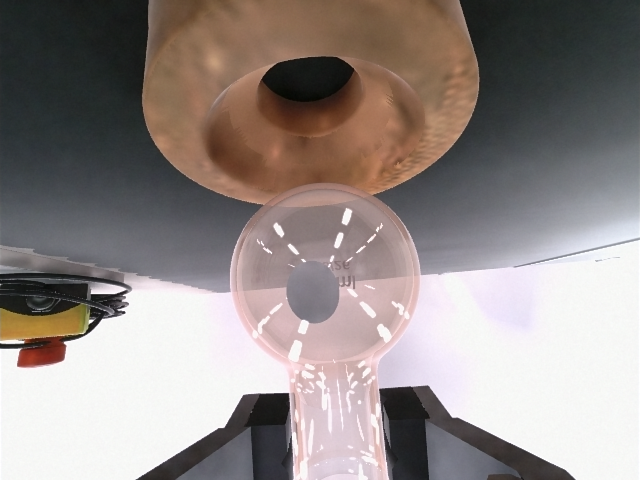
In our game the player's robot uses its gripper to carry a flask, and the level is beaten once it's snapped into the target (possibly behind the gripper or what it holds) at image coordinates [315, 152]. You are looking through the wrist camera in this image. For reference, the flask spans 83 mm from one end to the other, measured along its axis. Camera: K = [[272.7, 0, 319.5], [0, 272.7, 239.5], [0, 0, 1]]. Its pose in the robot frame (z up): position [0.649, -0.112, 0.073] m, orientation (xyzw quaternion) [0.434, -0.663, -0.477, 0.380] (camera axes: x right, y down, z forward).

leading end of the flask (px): (317, 187)
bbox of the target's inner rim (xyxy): [202, 58, 424, 196]
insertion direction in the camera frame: [-0.09, -0.96, 0.26]
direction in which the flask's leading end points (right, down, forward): [-0.08, -0.99, 0.13]
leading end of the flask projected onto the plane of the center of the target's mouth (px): (315, 167)
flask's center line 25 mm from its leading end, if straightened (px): (325, 272)
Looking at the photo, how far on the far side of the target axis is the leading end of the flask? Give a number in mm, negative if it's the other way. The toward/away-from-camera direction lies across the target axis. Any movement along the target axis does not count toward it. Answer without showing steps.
8
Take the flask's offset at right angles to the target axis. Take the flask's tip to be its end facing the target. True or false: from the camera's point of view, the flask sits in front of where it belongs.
False
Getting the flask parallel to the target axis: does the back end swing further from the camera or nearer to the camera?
nearer
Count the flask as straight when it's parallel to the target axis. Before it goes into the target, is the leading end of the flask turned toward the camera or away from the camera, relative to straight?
toward
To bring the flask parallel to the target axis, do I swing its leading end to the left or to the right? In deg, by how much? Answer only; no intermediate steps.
0.8° left
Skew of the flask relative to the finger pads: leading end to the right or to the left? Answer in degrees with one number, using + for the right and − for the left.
-1.1
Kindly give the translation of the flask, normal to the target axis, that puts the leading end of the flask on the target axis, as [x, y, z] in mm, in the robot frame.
[7.3, -2.6, 0.0]
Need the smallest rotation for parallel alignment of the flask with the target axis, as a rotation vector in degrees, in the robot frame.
[3, 7, 0]
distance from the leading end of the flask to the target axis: 8 mm
